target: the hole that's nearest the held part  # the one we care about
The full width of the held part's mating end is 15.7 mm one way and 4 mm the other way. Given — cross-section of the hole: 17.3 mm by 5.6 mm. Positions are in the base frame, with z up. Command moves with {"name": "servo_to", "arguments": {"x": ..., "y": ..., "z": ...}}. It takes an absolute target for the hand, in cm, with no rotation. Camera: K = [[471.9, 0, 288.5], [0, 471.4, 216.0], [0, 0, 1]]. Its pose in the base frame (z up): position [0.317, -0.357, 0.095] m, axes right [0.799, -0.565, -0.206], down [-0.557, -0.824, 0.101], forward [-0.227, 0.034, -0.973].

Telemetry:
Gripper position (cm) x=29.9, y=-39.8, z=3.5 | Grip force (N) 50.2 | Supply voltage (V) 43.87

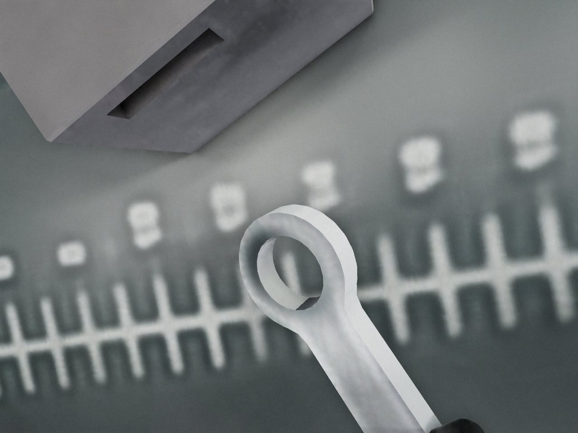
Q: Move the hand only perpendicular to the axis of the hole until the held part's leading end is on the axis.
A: {"name": "servo_to", "arguments": {"x": 30.0, "y": -39.8, "z": 3.8}}
